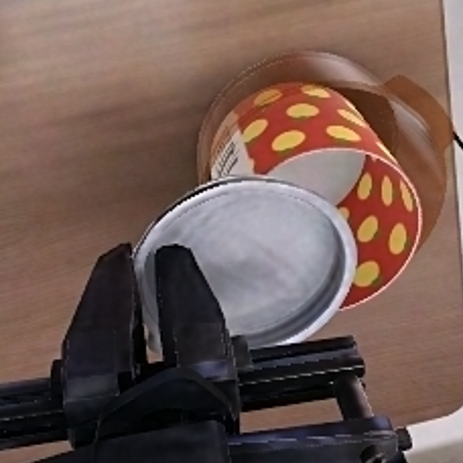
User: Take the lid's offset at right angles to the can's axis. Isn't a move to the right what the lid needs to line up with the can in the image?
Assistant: Yes
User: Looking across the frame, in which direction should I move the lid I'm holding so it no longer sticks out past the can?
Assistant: To the right.
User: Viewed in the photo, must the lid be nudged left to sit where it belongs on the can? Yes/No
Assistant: No
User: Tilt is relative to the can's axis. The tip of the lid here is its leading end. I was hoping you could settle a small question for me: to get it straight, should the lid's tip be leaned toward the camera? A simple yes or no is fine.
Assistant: No
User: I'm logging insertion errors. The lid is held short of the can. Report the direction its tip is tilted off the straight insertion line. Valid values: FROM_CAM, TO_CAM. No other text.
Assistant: TO_CAM
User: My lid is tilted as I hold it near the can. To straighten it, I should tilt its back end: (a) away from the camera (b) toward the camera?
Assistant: b
